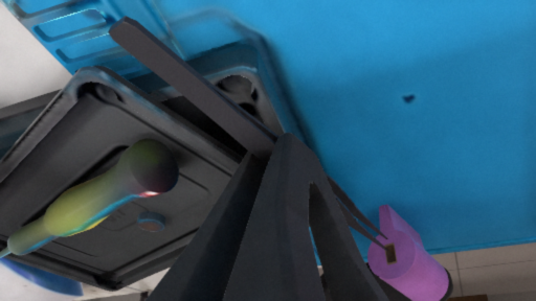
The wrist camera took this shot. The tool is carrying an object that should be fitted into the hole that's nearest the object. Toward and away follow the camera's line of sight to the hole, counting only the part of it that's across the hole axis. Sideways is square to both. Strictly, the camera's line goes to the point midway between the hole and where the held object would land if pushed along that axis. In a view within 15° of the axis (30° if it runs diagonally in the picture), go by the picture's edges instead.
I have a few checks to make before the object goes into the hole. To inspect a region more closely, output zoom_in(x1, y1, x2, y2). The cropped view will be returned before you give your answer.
zoom_in(320, 180, 430, 290)
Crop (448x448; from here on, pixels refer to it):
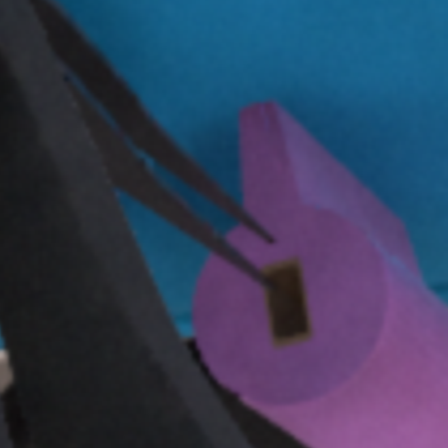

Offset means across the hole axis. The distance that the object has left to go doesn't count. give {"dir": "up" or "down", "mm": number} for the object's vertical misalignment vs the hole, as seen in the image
{"dir": "up", "mm": 2}

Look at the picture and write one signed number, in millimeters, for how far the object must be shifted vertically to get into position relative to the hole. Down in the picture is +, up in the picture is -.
+2 mm

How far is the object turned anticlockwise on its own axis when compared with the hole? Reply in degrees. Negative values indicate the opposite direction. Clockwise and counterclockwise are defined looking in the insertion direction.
-8

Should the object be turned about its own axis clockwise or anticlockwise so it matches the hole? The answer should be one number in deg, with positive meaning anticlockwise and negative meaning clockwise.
+8

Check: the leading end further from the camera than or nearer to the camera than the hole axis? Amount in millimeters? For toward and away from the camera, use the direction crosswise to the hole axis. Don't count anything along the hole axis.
2 mm further

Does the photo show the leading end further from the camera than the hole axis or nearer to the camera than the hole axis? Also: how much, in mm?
2 mm further
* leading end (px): x=273, y=265
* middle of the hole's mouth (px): x=286, y=302
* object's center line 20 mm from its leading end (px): x=173, y=185
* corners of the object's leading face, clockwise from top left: x=268, y=239, x=276, y=238, x=278, y=291, x=270, y=292
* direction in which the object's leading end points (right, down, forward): [0.61, 0.49, 0.62]
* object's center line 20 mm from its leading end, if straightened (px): x=171, y=181
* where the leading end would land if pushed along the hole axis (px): x=285, y=274
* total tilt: 1°
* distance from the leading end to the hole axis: 3 mm
